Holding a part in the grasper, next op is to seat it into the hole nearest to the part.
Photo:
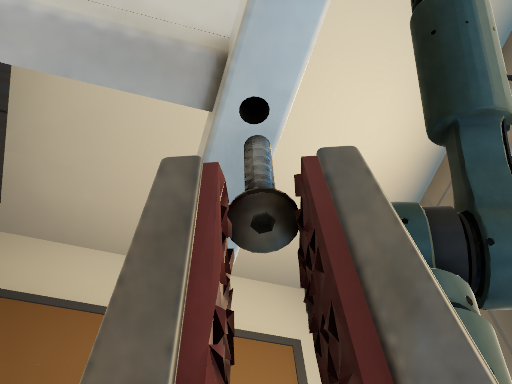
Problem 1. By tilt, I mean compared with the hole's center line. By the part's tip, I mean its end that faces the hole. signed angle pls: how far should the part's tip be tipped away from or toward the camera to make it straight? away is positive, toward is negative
-6°

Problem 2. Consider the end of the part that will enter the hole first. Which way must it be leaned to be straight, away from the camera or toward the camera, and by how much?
Toward the camera, 6°

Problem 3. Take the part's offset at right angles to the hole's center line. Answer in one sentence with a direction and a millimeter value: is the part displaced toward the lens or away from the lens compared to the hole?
It is displaced 2.7 mm toward the lens.

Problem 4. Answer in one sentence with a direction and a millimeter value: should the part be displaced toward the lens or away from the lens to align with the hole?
It should be displaced 2.7 mm away from the lens.

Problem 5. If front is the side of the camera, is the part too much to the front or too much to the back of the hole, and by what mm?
Too much to the front, 2.7 mm.
